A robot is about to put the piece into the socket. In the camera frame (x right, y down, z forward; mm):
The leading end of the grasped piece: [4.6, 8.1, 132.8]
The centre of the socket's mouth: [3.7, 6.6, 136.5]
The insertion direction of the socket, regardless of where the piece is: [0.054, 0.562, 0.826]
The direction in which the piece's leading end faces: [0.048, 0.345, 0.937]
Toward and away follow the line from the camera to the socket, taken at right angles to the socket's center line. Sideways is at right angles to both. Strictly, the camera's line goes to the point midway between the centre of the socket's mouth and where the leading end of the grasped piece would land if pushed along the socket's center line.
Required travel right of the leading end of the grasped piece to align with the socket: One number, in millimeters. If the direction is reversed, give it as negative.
-0.9
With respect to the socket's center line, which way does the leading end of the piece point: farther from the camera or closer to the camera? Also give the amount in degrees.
14° farther
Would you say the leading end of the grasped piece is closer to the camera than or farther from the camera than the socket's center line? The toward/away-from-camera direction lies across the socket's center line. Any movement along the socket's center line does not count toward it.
Closer
